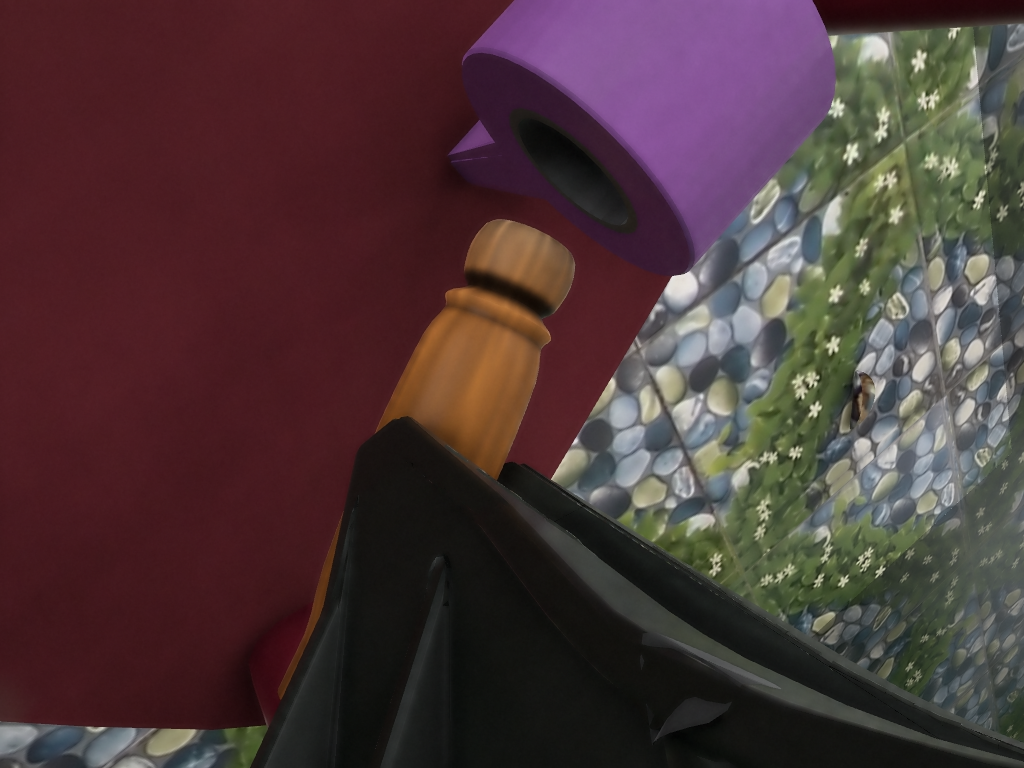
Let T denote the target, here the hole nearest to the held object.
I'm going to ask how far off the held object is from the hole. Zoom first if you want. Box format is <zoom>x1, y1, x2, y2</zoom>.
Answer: <zoom>290, 70, 740, 520</zoom>
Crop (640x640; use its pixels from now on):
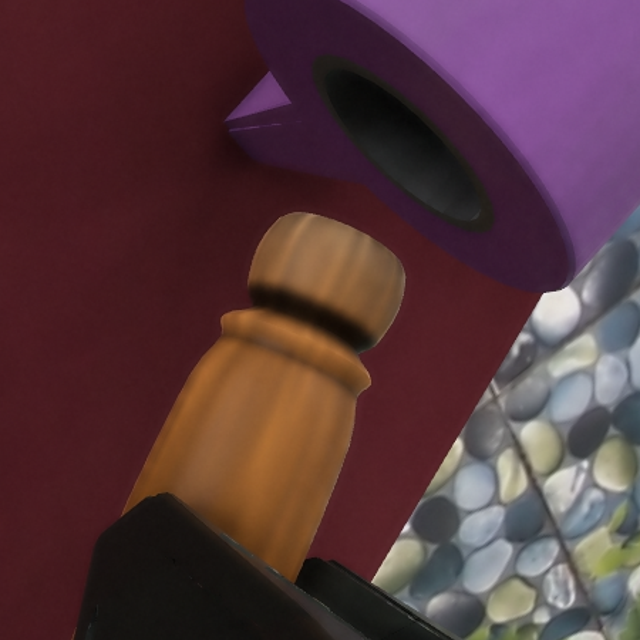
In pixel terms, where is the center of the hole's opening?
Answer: (401,147)
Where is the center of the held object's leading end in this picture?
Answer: (344,242)
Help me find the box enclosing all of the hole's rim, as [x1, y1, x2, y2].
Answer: [324, 68, 481, 221]
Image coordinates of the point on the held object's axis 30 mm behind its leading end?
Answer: (242,470)
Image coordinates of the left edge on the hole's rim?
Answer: (325,74)
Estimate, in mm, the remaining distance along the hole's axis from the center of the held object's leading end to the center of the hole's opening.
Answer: 11.6 mm
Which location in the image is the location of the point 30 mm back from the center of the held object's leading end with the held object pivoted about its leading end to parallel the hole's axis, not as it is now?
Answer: (176,428)
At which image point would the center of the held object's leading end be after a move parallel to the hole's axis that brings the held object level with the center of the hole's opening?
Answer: (408,171)
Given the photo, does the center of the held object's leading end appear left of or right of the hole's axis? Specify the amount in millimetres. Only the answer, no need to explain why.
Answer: right, 2.4 mm
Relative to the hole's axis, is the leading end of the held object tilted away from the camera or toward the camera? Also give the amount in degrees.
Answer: away, 7 degrees
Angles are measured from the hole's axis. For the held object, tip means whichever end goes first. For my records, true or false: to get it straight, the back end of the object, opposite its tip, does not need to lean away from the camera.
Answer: False
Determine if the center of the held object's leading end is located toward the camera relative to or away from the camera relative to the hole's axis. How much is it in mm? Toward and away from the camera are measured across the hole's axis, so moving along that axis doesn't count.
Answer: away, 4.7 mm
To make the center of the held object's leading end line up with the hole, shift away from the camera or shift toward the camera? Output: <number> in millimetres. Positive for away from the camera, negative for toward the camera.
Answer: -4.7
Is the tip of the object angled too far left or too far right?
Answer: Too far left
